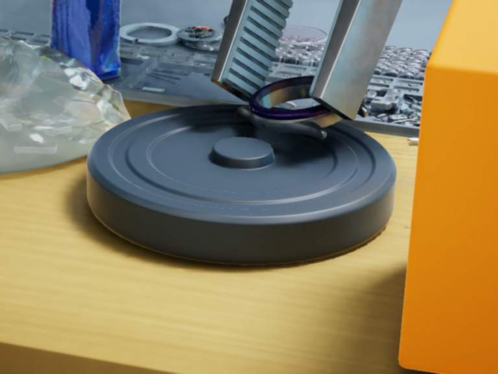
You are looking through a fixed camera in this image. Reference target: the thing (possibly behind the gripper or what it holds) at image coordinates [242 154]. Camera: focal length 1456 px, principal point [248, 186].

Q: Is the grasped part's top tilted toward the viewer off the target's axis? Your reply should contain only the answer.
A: yes

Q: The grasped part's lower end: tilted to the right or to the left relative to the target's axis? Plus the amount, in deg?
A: 10.3° right

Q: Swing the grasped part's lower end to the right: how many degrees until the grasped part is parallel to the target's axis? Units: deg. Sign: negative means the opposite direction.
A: -10.3

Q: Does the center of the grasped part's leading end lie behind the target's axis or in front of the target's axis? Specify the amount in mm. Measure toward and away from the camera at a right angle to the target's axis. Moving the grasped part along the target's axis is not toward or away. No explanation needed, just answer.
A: 26.7 mm behind

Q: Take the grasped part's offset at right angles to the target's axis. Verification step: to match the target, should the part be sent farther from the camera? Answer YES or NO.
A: NO

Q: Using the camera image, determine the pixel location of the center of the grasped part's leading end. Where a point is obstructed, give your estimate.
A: [301, 116]

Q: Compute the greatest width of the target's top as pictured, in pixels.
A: 306

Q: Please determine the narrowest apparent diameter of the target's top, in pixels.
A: 114

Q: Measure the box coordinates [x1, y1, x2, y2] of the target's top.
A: [89, 103, 394, 217]

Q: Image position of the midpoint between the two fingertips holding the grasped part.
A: [283, 95]

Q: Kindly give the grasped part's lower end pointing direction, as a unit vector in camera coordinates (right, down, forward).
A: [0.14, 0.90, 0.41]

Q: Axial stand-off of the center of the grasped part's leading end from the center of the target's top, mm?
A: 6.3 mm

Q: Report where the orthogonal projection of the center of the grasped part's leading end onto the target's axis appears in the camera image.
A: [242, 138]

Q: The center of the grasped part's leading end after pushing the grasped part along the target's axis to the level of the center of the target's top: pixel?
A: [300, 132]
